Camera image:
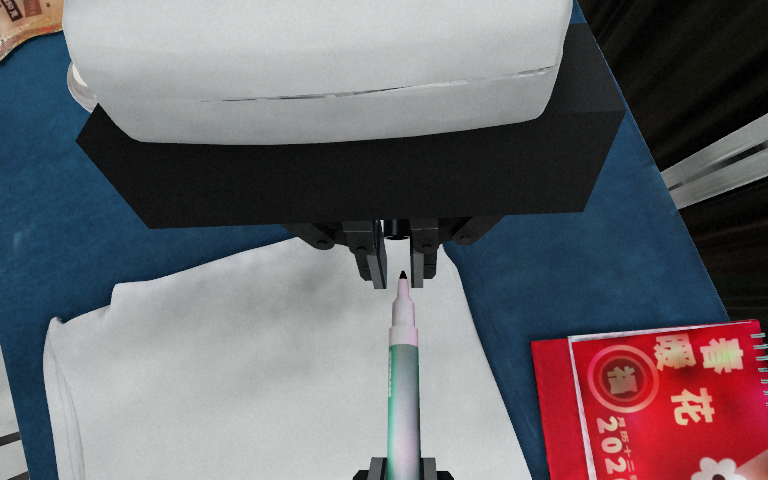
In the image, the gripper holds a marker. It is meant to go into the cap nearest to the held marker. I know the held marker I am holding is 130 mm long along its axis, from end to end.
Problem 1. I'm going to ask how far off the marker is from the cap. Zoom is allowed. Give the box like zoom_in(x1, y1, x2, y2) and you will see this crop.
zoom_in(320, 220, 430, 330)
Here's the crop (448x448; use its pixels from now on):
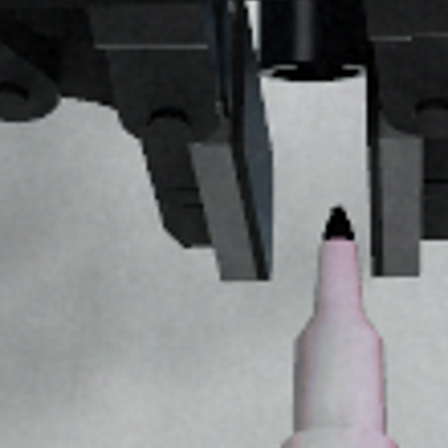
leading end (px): [338, 208]
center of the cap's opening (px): [315, 73]
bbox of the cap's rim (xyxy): [270, 65, 360, 80]
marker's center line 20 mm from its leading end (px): [339, 344]
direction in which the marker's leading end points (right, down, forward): [0.02, -0.84, 0.54]
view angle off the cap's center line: 80 degrees
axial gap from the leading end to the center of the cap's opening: 19.0 mm
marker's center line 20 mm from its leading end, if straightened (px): [342, 358]
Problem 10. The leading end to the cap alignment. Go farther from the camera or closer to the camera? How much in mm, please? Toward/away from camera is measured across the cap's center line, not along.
Can't tell exactly from this view: somewhere between 1.0 mm farther and 15.0 mm farther. I'd look again from closer, or from another side.
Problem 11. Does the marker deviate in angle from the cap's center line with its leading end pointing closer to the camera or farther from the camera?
farther
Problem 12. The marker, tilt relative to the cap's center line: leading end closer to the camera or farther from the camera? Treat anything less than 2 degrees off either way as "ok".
farther
